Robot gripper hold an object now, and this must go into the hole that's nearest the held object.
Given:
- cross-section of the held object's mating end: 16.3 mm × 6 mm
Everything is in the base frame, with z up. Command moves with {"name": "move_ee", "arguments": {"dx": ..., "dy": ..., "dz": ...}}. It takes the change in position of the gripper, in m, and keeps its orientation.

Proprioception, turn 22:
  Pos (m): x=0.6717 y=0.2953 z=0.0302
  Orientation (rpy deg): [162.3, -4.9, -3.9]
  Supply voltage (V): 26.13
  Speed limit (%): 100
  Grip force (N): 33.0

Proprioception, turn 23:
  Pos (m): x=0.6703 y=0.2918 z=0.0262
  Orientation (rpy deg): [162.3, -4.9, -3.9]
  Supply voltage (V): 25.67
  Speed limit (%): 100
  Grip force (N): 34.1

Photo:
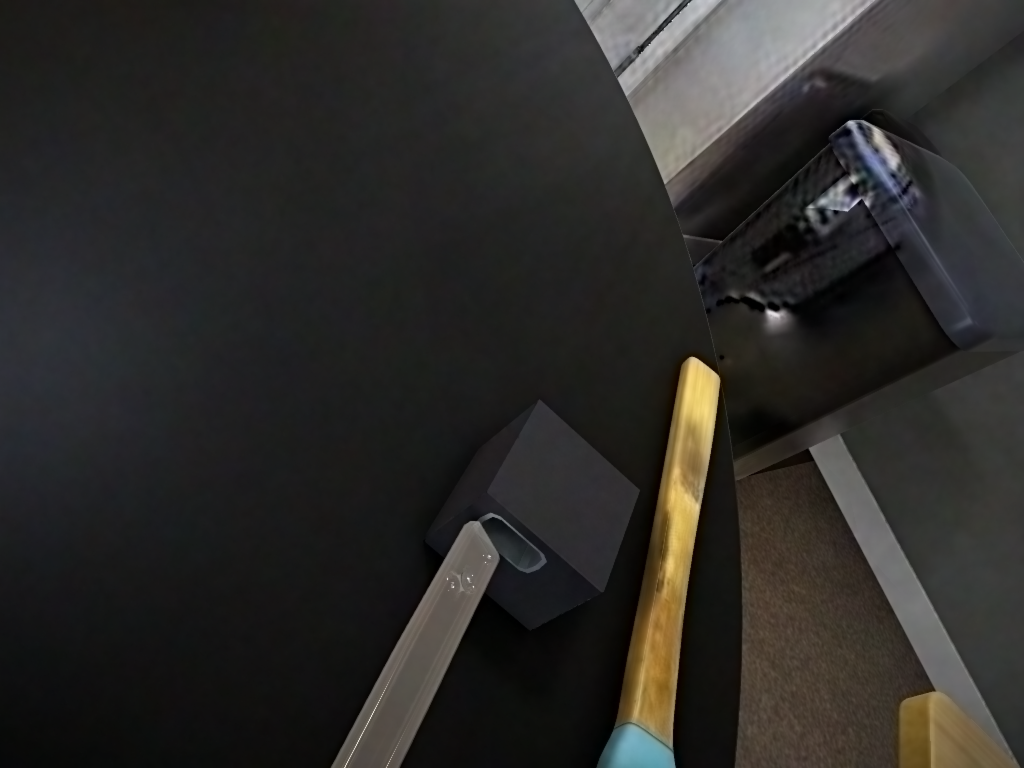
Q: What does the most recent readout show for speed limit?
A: 100%

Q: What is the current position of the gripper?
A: x=0.6703 y=0.2918 z=0.0262

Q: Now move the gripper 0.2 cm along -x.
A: {"name": "move_ee", "arguments": {"dx": -0.0020, "dy": 0.0000, "dz": 0.0000}}

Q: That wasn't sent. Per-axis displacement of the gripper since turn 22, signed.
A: x=-0.0014 y=-0.0035 z=-0.0040
